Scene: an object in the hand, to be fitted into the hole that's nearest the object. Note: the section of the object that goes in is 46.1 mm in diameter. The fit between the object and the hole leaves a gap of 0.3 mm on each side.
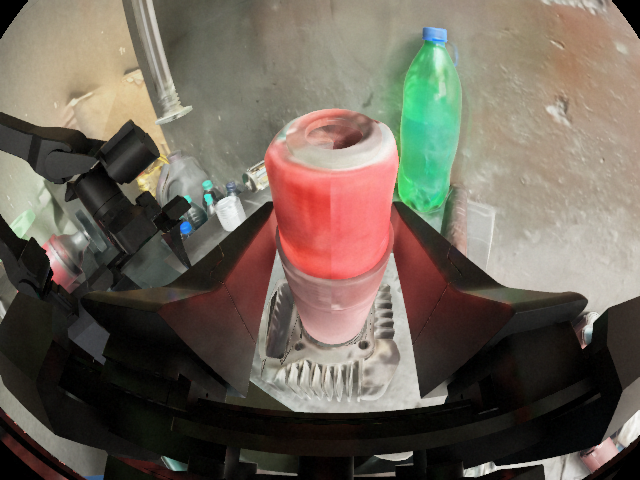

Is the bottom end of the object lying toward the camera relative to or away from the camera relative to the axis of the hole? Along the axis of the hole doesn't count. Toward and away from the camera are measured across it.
toward

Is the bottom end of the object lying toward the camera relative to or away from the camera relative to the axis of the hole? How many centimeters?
0.90 cm toward

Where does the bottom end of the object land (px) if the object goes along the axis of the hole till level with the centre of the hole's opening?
(336, 329)

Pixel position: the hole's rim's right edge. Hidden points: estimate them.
(361, 315)

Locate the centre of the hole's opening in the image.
(332, 320)

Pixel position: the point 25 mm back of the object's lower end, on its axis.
(333, 299)

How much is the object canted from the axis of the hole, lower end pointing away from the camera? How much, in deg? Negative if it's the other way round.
11

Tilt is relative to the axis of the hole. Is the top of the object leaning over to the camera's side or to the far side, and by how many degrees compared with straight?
To the camera's side, 11 degrees.

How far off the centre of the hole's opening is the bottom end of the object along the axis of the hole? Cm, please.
2.80 cm

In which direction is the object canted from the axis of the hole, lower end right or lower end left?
left

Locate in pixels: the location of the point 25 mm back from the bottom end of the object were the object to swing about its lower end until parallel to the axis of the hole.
(330, 293)

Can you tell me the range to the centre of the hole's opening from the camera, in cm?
21.6 cm

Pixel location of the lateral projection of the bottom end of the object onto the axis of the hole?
(329, 302)

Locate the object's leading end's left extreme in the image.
(301, 317)

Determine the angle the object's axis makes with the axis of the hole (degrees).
11
